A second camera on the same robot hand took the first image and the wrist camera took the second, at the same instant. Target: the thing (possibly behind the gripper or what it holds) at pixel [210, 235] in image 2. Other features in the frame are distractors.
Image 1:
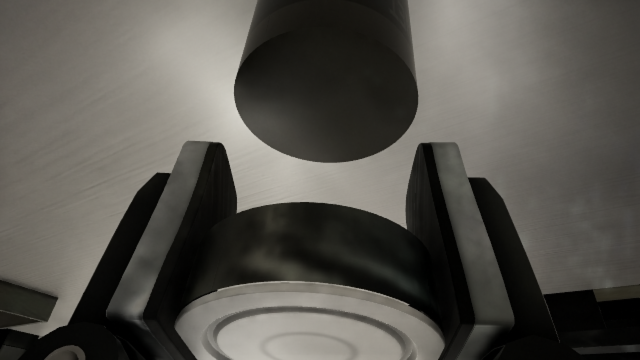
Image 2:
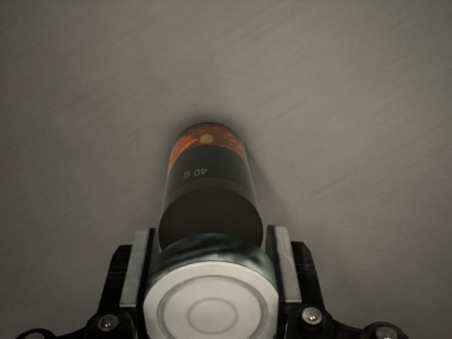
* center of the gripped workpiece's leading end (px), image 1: (314, 275)
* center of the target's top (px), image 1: (325, 108)
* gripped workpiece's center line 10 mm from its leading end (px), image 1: (310, 333)
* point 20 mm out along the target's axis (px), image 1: (319, 182)
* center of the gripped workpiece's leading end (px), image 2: (212, 285)
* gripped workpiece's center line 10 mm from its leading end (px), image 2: (212, 309)
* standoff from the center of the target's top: 37.3 mm
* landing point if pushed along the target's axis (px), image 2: (210, 226)
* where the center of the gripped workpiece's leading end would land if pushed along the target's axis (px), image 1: (326, 119)
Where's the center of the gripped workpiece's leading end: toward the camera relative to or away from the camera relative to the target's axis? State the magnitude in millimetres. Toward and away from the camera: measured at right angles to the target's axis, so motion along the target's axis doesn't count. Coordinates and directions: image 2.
3.5 mm toward
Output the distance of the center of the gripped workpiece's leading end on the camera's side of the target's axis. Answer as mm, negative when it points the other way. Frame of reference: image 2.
3.5
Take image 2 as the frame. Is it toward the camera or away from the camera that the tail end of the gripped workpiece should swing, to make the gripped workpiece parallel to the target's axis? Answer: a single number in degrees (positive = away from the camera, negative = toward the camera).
-8.2
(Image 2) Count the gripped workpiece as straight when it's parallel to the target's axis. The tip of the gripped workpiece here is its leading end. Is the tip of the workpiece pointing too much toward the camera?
Yes
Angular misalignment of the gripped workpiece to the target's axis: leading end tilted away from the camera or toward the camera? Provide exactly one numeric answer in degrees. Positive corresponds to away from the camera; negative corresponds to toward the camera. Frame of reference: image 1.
8.2
